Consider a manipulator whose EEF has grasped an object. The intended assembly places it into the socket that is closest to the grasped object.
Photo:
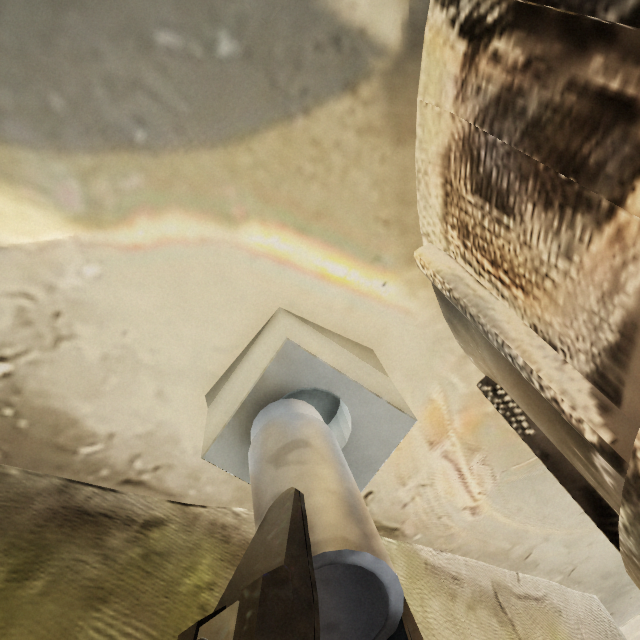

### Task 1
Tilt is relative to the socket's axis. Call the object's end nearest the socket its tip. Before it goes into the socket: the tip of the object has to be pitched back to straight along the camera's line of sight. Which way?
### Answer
Toward the lens

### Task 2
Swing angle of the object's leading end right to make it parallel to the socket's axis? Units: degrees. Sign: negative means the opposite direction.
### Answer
3

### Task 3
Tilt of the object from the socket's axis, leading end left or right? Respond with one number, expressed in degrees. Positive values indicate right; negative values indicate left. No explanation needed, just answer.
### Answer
-3
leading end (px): (287, 433)
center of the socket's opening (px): (308, 427)
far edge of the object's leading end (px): (294, 466)
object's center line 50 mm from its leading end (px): (312, 524)
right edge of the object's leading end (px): (324, 424)
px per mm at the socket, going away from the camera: 2.7
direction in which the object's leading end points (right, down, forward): [-0.17, -0.24, 0.96]
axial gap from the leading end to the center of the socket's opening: 3 mm
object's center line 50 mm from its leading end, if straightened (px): (303, 532)
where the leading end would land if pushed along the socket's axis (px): (287, 429)
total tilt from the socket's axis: 3°
